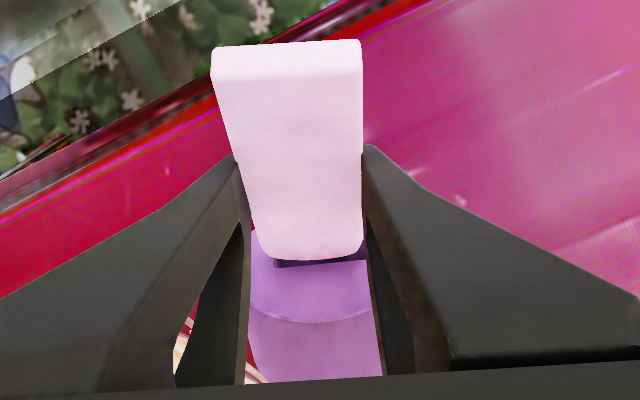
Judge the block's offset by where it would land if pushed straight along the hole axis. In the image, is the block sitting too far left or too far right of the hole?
Left
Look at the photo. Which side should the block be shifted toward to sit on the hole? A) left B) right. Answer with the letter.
B
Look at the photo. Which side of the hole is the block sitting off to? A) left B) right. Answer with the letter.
A
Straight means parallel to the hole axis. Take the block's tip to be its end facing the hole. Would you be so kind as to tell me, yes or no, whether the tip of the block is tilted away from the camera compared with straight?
Yes
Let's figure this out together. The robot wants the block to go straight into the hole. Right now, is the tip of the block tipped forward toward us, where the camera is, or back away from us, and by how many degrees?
Back away from us, 25 degrees.
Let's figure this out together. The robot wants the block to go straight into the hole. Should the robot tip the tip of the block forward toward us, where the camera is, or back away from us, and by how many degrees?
Forward toward us, 25 degrees.
